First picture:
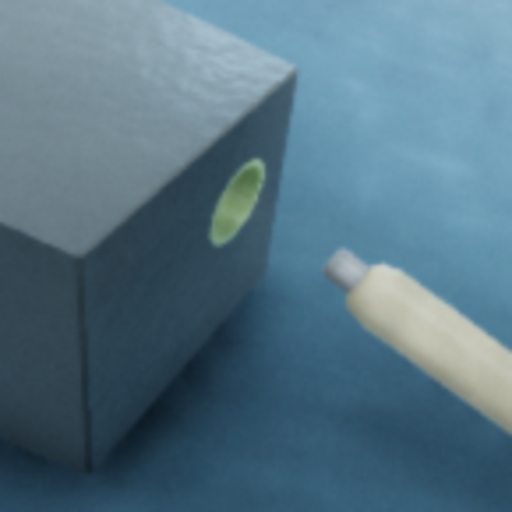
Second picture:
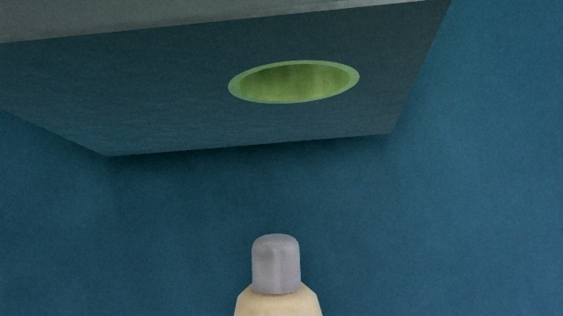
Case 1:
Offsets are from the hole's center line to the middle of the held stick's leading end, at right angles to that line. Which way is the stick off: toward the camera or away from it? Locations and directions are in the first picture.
Toward the camera, 2.9 mm.

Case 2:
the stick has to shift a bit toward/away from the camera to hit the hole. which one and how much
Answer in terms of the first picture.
away, 2.9 mm

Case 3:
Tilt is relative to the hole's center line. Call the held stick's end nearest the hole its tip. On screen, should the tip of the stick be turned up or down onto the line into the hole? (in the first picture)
down

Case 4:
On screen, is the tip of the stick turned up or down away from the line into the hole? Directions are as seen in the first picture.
up

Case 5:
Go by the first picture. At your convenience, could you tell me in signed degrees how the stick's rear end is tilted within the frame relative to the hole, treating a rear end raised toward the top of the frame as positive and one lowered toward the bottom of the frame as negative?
-12°

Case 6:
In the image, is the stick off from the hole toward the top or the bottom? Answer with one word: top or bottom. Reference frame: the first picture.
bottom

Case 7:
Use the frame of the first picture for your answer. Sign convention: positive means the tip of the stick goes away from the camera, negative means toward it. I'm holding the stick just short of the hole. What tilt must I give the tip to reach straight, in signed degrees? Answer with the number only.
8

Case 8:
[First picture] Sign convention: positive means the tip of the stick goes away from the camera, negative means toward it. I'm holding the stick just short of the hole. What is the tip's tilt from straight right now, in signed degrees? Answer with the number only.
-8

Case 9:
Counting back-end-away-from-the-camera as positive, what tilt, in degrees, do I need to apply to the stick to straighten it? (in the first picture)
-8 degrees
